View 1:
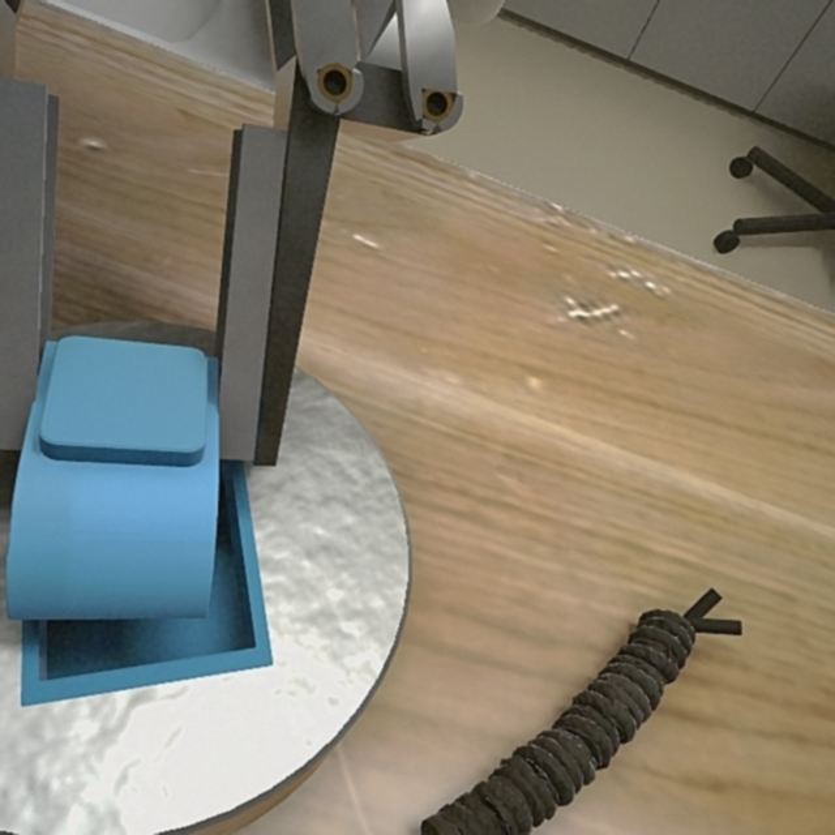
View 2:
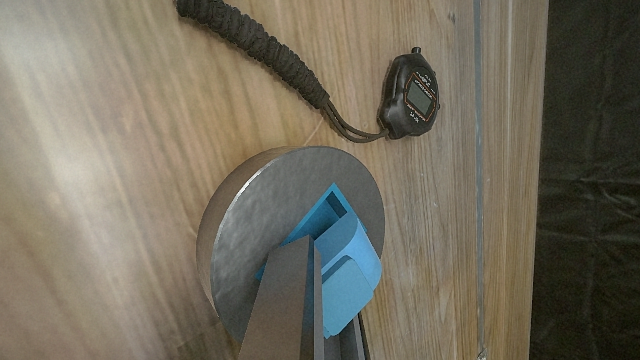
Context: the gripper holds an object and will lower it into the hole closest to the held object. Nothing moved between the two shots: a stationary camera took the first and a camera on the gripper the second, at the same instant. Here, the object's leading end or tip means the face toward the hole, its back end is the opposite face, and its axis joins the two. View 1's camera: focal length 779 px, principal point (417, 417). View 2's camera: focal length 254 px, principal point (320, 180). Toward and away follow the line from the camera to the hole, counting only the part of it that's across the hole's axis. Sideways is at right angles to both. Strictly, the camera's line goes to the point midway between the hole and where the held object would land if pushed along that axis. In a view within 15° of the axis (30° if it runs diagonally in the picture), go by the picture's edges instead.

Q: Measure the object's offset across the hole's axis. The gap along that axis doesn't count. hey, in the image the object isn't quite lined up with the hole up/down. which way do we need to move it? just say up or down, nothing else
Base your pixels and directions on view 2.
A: up
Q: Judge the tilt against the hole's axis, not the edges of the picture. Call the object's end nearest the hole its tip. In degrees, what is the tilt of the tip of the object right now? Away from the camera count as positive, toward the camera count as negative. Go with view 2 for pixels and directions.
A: +5°
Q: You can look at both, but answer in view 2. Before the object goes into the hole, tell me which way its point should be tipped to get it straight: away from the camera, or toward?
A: Toward
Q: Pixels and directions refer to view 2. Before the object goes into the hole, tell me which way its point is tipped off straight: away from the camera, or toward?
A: Away
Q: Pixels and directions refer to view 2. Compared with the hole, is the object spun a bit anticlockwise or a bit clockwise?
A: clockwise
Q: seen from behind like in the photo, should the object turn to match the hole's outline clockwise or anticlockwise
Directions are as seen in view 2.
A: anticlockwise
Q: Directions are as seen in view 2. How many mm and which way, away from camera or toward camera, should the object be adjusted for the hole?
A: 3 mm toward the camera.
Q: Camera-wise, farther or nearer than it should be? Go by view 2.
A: Farther
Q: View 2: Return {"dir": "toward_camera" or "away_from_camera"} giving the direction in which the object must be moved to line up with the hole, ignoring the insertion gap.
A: {"dir": "toward_camera"}
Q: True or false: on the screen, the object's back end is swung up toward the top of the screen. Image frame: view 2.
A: False
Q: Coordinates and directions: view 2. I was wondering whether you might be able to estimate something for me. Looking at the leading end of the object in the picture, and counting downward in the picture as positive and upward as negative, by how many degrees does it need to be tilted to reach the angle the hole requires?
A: +7°
